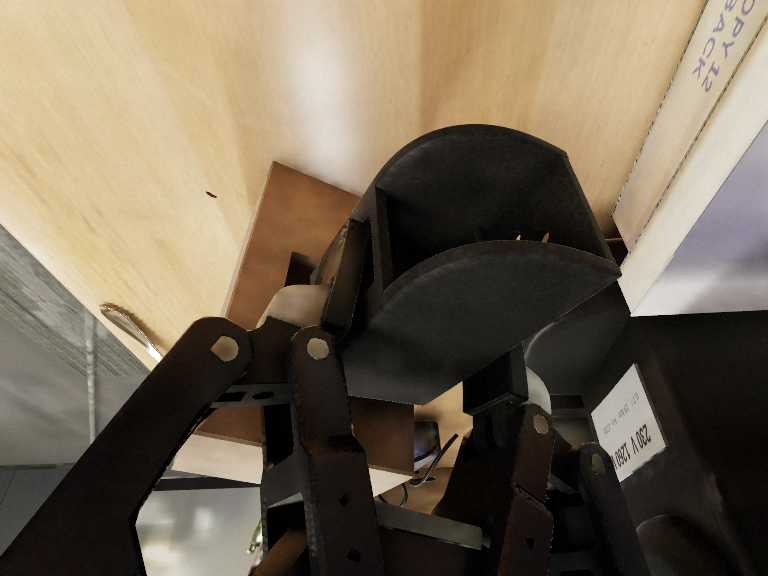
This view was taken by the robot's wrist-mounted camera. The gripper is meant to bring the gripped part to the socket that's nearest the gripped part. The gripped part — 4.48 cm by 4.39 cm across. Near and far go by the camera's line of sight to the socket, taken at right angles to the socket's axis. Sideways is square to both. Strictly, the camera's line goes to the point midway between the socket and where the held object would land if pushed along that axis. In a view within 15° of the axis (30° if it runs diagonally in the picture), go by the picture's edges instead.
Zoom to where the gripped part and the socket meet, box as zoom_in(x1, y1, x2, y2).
zoom_in(190, 30, 650, 490)
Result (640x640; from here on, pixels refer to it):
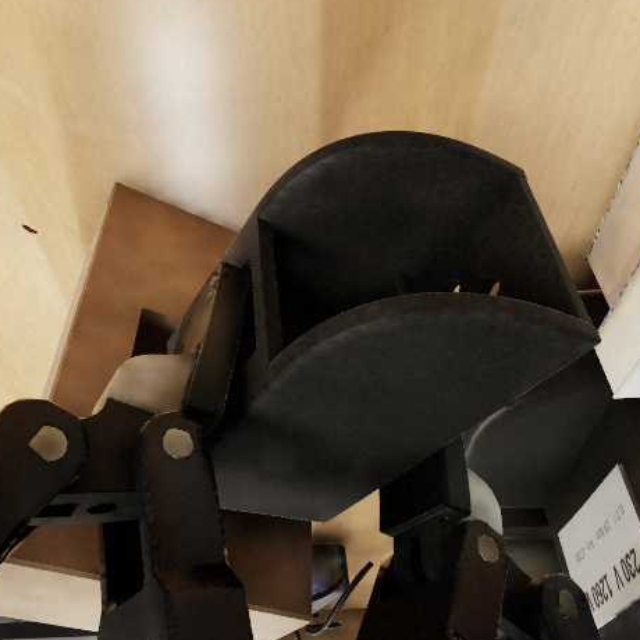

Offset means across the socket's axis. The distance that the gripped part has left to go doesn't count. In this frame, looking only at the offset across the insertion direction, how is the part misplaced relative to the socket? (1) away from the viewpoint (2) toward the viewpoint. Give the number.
2

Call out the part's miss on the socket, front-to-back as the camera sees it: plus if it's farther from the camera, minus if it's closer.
-7.0 mm

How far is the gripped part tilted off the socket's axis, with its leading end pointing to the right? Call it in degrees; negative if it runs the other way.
-1.0

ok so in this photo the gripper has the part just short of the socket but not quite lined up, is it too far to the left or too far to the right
too far to the right

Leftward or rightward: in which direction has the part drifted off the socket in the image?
Rightward

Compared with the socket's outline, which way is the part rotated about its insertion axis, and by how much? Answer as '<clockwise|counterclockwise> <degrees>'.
counterclockwise 6.1

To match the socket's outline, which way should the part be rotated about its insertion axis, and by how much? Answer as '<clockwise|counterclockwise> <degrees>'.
clockwise 6.1

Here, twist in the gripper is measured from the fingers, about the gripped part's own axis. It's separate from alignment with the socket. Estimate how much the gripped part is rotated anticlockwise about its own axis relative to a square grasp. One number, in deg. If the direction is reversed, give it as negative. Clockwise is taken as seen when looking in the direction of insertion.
8.9
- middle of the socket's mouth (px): (209, 398)
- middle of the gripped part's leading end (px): (245, 430)
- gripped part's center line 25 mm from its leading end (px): (294, 380)
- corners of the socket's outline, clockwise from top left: (142, 306), (285, 357), (282, 497), (110, 452)
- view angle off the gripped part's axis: 39.5°
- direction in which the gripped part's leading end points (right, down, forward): [-0.48, 0.53, 0.70]
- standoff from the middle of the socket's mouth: 8.3 mm
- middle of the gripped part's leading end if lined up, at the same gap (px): (221, 383)
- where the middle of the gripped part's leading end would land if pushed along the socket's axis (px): (231, 444)
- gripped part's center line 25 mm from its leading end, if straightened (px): (292, 380)
